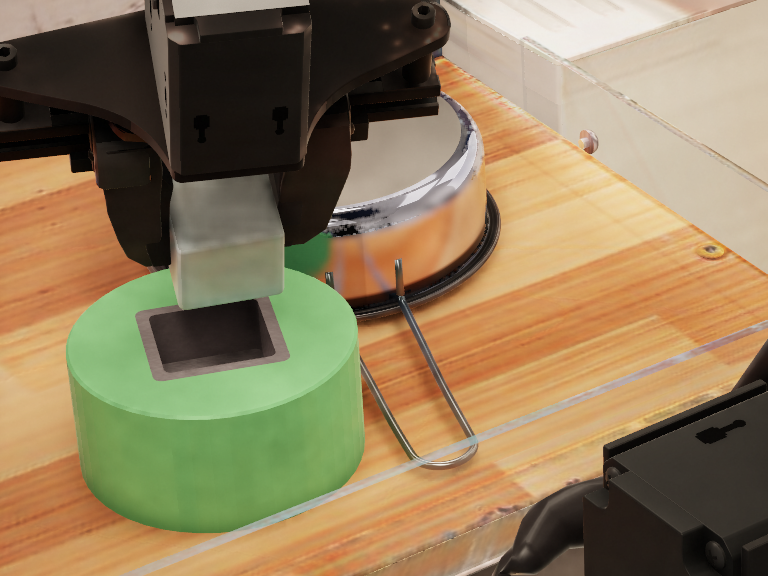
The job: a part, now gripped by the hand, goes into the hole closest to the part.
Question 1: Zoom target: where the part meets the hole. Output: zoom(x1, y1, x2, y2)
zoom(70, 100, 380, 410)
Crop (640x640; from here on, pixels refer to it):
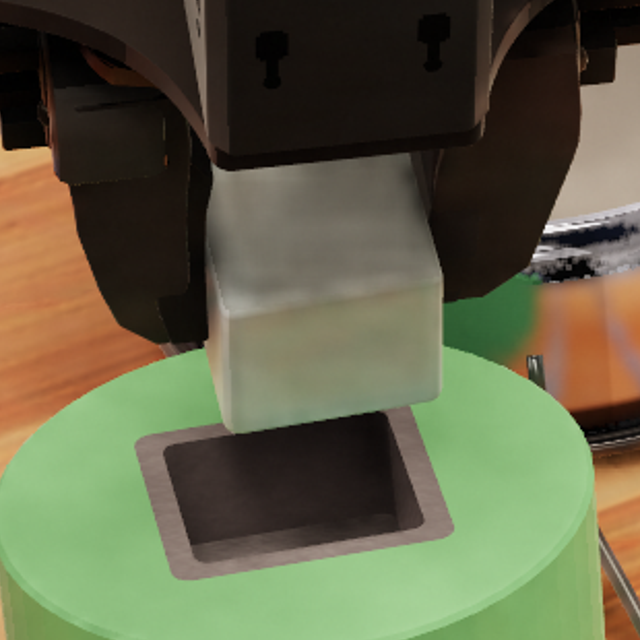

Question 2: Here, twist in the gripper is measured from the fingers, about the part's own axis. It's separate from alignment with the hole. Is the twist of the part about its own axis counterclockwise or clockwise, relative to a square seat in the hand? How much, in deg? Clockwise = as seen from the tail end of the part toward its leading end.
4 degrees counterclockwise

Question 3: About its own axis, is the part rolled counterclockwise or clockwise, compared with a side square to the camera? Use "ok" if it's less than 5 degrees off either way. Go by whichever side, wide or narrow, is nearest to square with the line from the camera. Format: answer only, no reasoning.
counterclockwise

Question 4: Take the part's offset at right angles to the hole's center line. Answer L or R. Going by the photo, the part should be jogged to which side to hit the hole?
L

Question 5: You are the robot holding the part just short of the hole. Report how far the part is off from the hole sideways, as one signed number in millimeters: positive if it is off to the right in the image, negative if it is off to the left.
+4.1 mm

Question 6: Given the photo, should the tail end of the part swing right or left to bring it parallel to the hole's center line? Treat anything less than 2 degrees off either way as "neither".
left

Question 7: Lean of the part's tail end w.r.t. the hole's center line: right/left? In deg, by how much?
3 degrees right

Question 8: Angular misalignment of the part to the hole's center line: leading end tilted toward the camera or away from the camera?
away

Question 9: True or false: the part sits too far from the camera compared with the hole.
True

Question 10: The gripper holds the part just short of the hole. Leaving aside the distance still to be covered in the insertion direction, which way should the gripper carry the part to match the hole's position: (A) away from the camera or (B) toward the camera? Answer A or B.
B

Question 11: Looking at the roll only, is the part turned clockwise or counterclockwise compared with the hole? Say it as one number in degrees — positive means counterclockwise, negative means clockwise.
+1
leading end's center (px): (313, 337)
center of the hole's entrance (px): (292, 485)
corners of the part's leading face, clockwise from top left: (184, 269), (398, 234), (445, 405), (226, 442)
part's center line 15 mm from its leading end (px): (313, 255)
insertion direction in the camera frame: [0.05, 0.85, 0.52]
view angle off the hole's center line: 58 degrees
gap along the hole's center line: 16.9 mm
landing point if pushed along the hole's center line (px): (325, 463)
